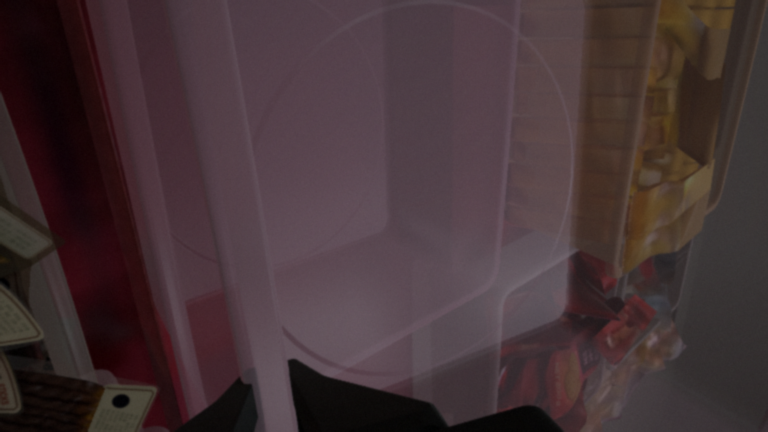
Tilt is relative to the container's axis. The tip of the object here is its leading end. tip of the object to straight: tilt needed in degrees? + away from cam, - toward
-14°
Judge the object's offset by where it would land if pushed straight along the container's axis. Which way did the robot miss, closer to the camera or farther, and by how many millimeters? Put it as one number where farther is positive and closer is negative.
+16.3 mm
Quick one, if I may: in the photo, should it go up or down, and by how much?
Up, 12.9 mm
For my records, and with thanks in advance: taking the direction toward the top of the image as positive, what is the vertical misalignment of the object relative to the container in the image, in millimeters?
-12.9 mm
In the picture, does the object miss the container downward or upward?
It misses downward in the picture.
